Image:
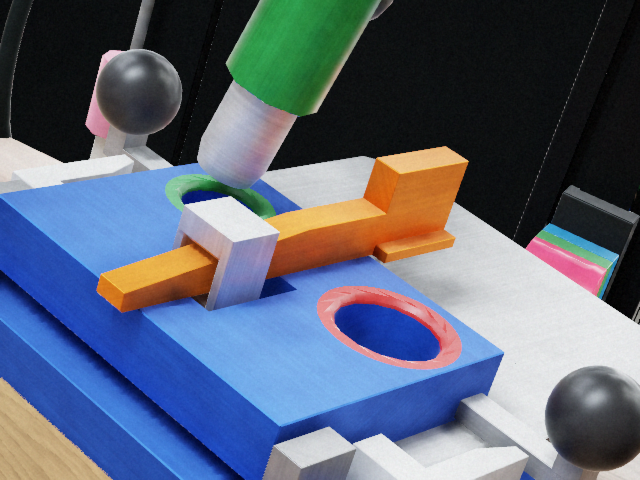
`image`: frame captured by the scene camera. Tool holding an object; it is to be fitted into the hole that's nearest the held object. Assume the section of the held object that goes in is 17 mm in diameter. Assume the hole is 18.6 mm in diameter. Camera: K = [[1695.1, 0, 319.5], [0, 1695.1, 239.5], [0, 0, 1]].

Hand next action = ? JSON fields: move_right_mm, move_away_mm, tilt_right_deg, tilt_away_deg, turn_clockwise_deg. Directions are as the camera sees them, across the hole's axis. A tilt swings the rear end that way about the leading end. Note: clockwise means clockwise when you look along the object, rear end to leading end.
{"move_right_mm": 1.3, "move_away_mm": -3.5, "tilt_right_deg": -12, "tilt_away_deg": -3, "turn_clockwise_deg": 0}
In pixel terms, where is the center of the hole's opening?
[220, 202]
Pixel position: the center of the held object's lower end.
[223, 172]
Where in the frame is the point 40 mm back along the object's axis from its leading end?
[304, 28]
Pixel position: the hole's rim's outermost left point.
[179, 190]
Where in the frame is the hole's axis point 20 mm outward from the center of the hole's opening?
[242, 126]
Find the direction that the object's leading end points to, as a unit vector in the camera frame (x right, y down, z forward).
[-0.48, 0.80, 0.36]
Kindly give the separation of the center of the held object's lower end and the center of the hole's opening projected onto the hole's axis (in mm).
6 mm
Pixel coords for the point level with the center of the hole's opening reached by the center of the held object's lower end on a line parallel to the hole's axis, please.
[217, 194]
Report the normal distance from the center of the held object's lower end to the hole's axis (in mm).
4 mm
